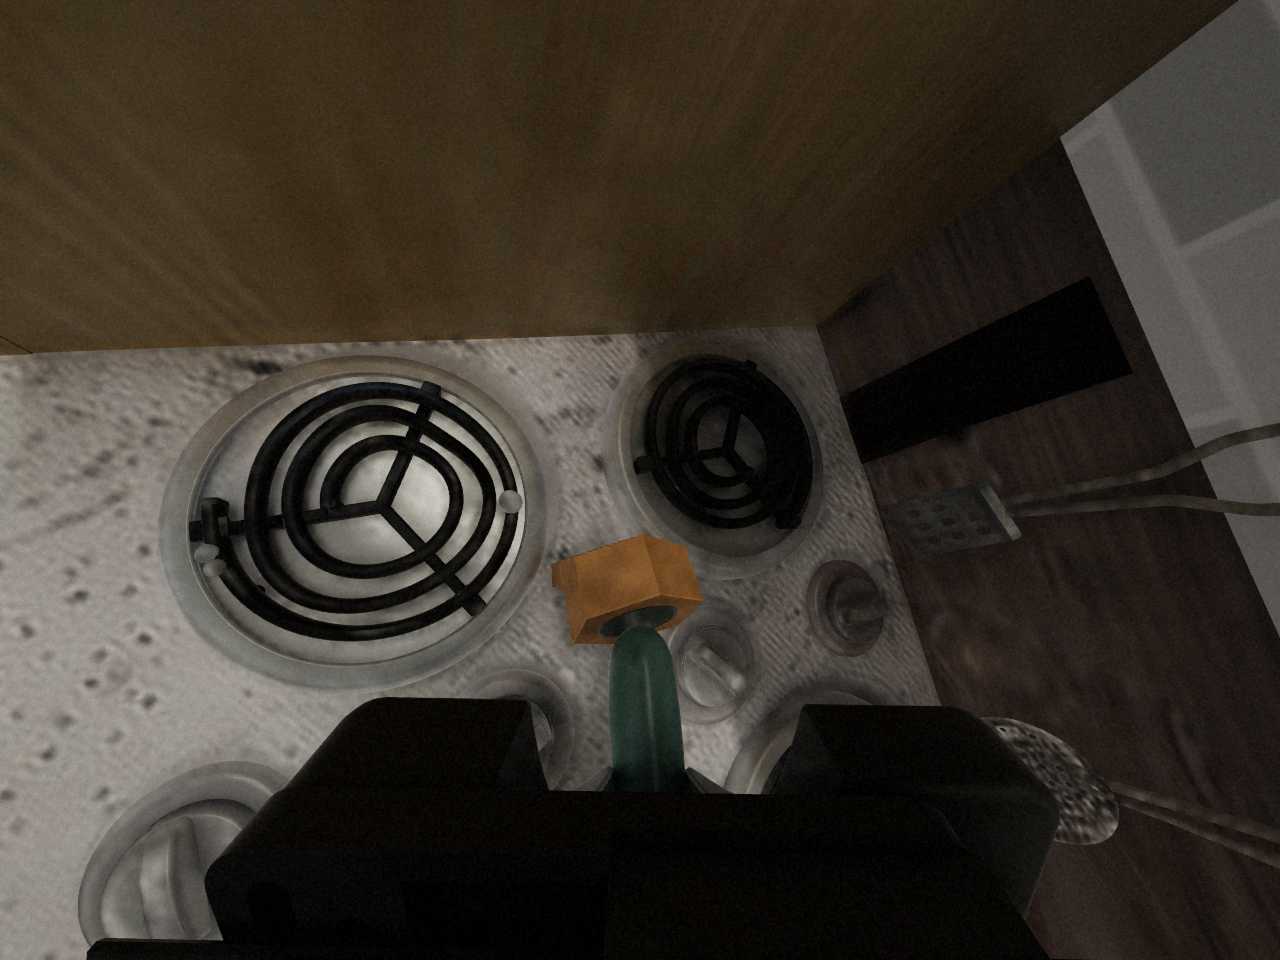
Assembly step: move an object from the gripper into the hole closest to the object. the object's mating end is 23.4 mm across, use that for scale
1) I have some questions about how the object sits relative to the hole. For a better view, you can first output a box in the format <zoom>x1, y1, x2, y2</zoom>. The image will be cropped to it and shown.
<zoom>500, 570, 750, 820</zoom>
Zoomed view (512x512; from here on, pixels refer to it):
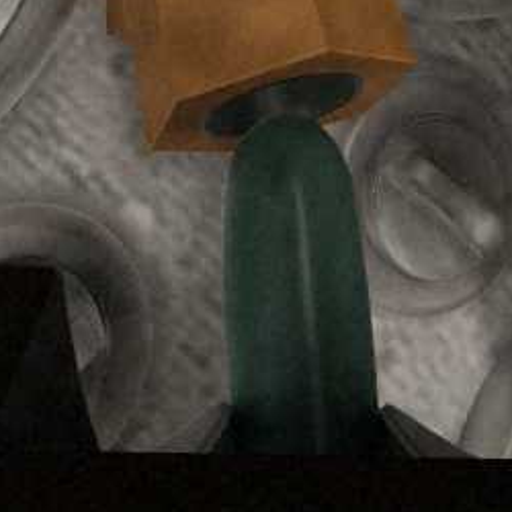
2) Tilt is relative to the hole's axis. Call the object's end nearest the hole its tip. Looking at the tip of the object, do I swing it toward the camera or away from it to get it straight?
Away
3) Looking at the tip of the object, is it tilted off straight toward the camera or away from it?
Toward
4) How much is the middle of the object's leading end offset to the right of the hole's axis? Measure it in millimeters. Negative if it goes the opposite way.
-0.1
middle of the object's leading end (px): (283, 112)
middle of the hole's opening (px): (282, 107)
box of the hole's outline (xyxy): [204, 76, 356, 136]
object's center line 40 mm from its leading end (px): (303, 374)
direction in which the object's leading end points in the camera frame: [-0.08, -0.88, 0.46]
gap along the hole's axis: 0.9 mm
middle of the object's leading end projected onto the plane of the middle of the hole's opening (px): (281, 107)
